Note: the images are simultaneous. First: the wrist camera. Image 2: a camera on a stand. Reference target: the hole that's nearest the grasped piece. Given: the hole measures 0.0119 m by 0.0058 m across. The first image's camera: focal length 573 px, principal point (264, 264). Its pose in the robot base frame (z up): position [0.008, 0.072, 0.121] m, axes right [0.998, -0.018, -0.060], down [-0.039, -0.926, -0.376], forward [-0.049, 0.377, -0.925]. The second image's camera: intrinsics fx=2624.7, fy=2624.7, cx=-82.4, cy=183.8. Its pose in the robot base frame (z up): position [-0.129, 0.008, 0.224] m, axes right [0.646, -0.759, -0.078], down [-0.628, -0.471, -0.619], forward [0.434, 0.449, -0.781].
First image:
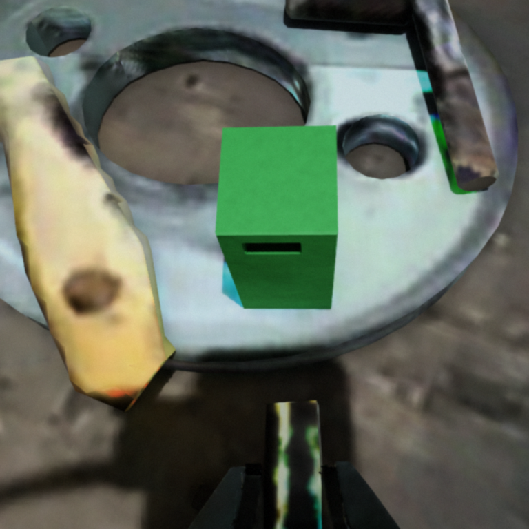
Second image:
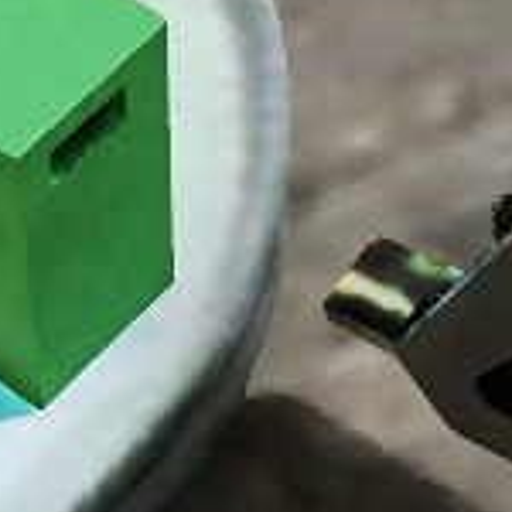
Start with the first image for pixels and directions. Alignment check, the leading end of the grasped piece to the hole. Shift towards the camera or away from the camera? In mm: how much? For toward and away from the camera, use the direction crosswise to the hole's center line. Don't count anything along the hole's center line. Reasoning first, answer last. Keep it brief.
The first image: leading end at (292, 404), hole at (272, 248)
The second image: leading end at (352, 277), hole at (88, 136)
Let g be the gap along the axis, d the offset away from the first image's camera, and s the offset to the right in the first image
s ≈ 4.7 mm
In the first image it looks 29.0 mm out along the axis: 0.92 g + 0.4 d - 0.01 s = 29.0
In the second image it looks -2.5 mm across the axis (down is positive): 0.55 d - 0.84 s = -2.5
Solving: g = 30.4 mm, d = 2.6 mm
So: Towards, 2.6 mm

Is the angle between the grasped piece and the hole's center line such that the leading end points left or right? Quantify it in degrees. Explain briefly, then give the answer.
Leading end at (292, 404)
10 mm back along its center line: (293, 459)
If it were straight, that would be at (291, 460)
The difference has a component of 1.2 px right
At about 5.58 px/mm, that's 1.2 / 5.58 = 0.2 mm
Its tail end leans asin(0.2 / 10) = 1° that way, so its leading end points left
So: Left, 1°

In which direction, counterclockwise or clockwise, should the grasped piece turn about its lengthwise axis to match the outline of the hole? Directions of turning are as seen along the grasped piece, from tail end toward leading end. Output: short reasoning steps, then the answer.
Across its leading end, its midline runs from (268, 405) to (317, 402)
Matched to the hole, that would run from (267, 404) to (318, 404)
So it's rolled about 8° counterclockwise
So: Clockwise

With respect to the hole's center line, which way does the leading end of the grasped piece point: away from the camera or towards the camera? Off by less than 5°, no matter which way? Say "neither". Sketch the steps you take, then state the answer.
If it were straight, the grasped piece would be seen about 82° from end-on
It's seen about 72° from end-on
Its tail end leans 82 - 72 = 10° towards the camera, so its leading end points away from the camera
So: Away
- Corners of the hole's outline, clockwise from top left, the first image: (241, 242), (301, 242), (301, 254), (244, 254)
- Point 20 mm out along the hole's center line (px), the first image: (269, 344)
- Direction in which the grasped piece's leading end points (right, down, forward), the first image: [0.01, -0.85, 0.53]
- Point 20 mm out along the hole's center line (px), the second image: (239, 234)
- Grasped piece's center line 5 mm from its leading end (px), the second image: (393, 297)
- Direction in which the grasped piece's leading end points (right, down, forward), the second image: [-0.72, -0.37, 0.58]
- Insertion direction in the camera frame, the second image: [-0.73, -0.50, 0.47]
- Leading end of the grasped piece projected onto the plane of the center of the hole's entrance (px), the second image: (118, 126)
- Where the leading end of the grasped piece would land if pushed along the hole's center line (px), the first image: (294, 254)

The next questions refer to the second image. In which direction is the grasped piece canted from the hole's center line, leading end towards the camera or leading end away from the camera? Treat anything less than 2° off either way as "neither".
Away

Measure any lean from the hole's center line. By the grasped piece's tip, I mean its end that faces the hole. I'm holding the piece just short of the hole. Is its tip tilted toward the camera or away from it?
Away from the camera.
